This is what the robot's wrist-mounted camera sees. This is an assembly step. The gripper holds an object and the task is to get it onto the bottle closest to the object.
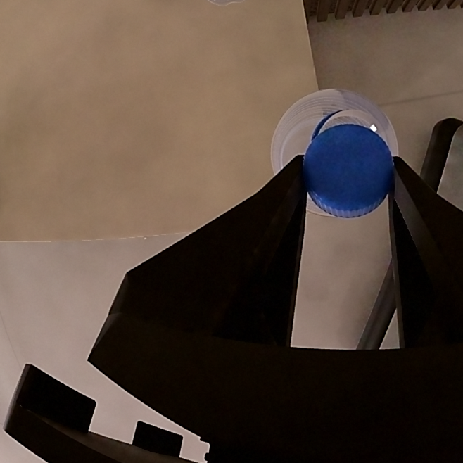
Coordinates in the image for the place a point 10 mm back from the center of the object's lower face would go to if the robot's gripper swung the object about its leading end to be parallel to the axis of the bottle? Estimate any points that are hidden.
[353, 175]
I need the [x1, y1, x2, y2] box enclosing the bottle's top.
[318, 109, 386, 178]
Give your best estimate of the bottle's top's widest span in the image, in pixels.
70
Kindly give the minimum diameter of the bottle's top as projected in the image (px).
68
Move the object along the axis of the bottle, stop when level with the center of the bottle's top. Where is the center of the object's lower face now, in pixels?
[345, 175]
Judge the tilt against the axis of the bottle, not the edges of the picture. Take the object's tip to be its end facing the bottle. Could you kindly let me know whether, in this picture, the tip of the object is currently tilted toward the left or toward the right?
The tip is tilted toward the right.
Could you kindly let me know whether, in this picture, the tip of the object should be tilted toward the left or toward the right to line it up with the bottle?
The tip should be tilted toward the left.
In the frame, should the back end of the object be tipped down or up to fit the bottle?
down
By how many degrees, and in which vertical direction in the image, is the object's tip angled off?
16° down
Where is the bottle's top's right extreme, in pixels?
[387, 144]
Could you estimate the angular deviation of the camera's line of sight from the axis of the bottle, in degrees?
11
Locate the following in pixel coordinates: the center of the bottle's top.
[353, 144]
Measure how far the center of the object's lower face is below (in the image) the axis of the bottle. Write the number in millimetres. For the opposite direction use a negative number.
+11.5
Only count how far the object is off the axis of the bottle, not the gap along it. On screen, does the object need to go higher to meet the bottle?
Yes
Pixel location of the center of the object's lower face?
[348, 175]
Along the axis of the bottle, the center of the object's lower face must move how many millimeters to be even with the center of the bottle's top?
Unclear when looking along the axis: probably 5 to 18 mm. A side view would settle it.
